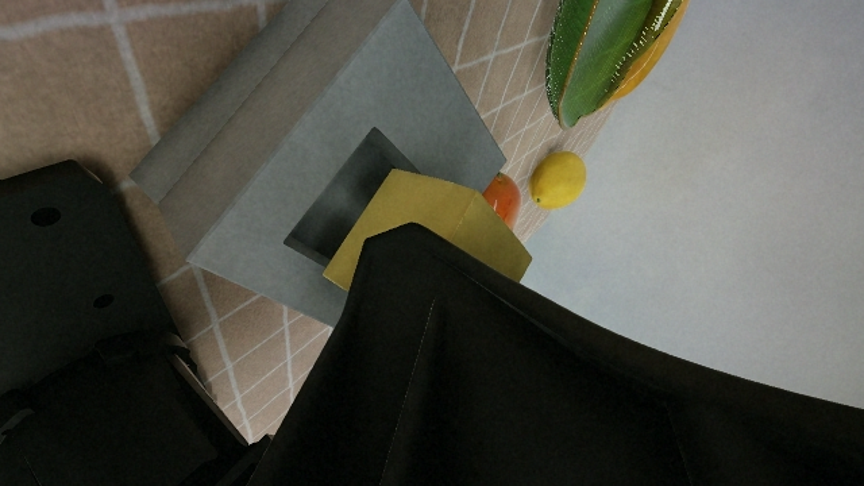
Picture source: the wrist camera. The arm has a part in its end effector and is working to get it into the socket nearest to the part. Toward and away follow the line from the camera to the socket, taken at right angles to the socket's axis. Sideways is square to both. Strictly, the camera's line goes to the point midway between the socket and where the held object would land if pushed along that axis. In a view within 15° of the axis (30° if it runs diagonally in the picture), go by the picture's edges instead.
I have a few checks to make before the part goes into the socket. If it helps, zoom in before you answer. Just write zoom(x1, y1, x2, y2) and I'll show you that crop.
zoom(280, 50, 600, 370)
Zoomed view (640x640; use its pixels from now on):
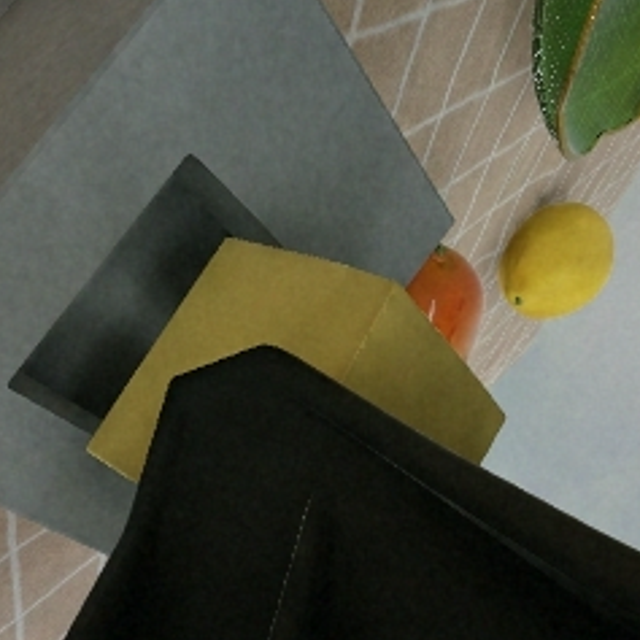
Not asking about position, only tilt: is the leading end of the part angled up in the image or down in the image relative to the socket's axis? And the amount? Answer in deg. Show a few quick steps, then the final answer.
Leading end at (230, 395)
10 mm back along its center line: (274, 415)
If it were straight, that would be at (269, 423)
The difference has a component of 9.6 px up in the image
At about 7.0 px/mm, that's 9.6 / 7.0 = 1.4 mm
Its rear end leans asin(1.4 / 10) = 8° that way, so its leading end points down in the image
Answer: 8° down
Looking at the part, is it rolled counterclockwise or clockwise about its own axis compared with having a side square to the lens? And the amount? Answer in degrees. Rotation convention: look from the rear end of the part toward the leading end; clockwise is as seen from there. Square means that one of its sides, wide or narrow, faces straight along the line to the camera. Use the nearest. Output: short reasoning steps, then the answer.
Across its leading end, its midline runs from (166, 497) to (291, 298)
Square to the camera, that would run from (181, 504) to (278, 288)
So it's rolled about 11° clockwise
Answer: 11° clockwise
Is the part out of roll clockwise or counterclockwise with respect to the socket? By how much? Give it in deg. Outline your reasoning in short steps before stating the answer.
Across its leading end, its midline runs from (166, 497) to (291, 298)
Matched to the socket, that would run from (166, 497) to (291, 298)
So it's rolled about 0°
Answer: 0°
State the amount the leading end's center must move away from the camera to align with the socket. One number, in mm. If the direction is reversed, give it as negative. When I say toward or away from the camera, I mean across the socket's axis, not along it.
-8.0
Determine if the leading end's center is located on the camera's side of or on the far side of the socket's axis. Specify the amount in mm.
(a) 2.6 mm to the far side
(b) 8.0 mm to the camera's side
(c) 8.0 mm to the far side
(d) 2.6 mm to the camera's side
c
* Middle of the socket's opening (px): (192, 339)
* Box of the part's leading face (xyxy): [81, 229, 345, 537]
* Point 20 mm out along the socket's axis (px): (272, 393)
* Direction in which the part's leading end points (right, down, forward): [-0.69, -0.27, 0.67]
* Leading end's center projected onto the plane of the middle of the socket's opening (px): (211, 382)
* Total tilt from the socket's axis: 8°
